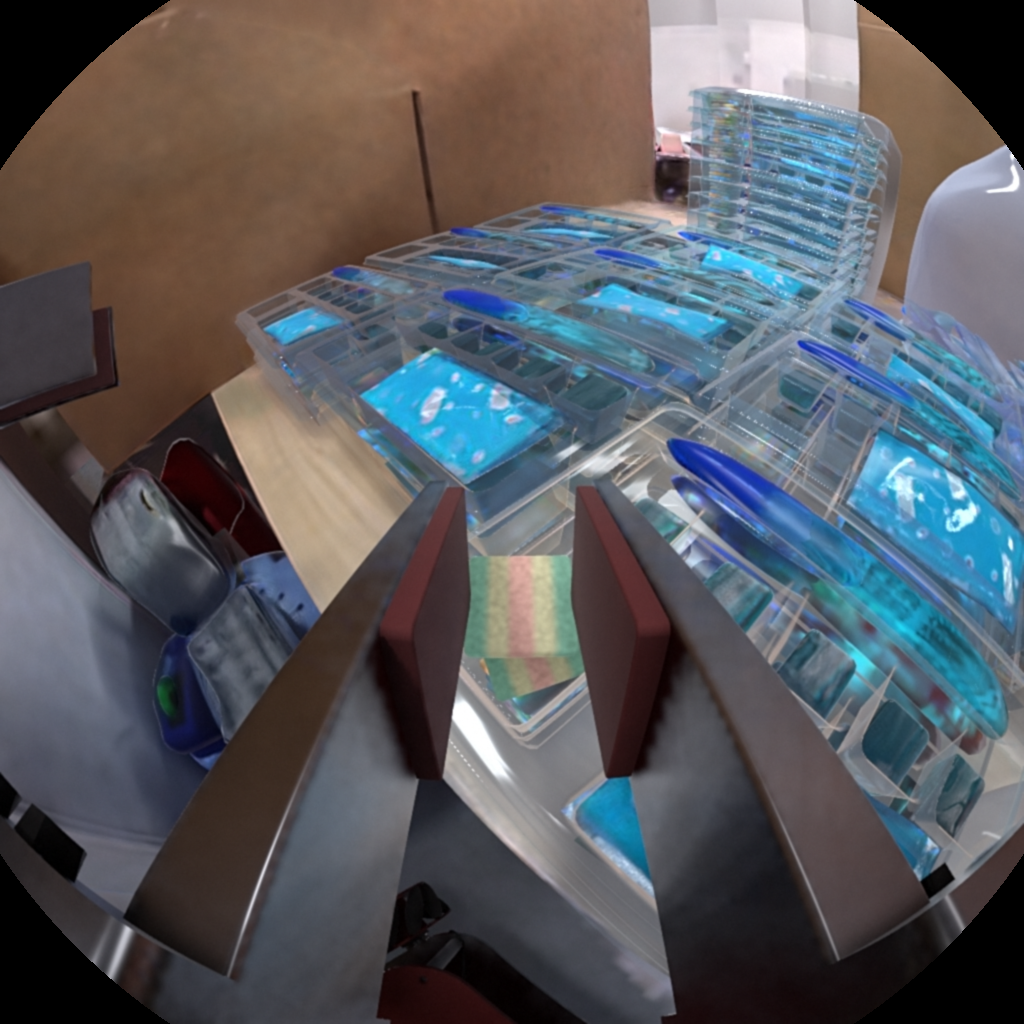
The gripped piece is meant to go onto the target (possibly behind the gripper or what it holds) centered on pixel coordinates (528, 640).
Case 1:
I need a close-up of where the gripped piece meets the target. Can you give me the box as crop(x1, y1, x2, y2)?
crop(380, 520, 640, 780)
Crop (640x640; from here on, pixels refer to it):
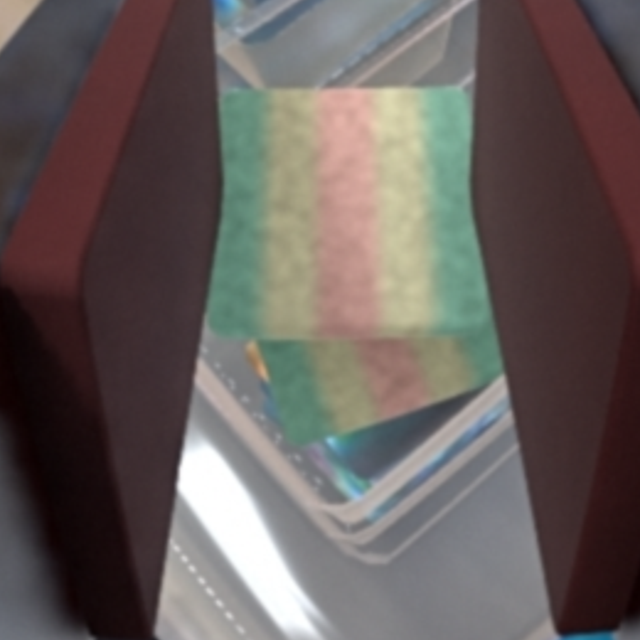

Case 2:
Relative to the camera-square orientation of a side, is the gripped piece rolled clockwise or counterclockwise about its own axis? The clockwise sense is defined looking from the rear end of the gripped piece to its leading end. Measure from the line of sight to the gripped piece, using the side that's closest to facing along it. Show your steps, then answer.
Across its leading end, its midline runs from (216, 216) to (476, 213)
Square to the camera, that would run from (216, 212) to (476, 217)
So it's rolled about 2° counterclockwise
Final answer: Counterclockwise

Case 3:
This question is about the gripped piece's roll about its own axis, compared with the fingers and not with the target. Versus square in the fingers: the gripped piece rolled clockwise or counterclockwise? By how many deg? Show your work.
Across its leading end, its midline runs from (216, 216) to (476, 213)
Square in the fingers, that would run from (216, 215) to (476, 213)
So it's rolled about 0°
Final answer: 0°

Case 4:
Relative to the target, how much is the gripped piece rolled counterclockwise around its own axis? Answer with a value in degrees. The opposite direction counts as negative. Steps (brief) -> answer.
Across its leading end, its midline runs from (216, 216) to (476, 213)
Matched to the target, that would run from (219, 250) to (467, 180)
So it's rolled about 17° clockwise
Final answer: -17

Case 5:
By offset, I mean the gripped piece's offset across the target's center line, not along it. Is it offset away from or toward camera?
Away

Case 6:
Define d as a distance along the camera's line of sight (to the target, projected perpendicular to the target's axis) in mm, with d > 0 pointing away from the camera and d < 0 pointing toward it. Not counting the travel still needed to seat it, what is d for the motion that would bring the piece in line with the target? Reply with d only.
-1.8

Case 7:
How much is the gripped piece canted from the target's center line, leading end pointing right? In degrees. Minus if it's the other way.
-5
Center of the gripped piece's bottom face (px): (346, 215)
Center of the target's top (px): (364, 297)
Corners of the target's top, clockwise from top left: (221, 231), (432, 163), (521, 364), (286, 445)
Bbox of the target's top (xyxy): [221, 163, 521, 445]
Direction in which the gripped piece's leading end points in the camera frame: [0.01, 0.66, 0.75]
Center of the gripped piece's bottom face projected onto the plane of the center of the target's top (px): (358, 279)
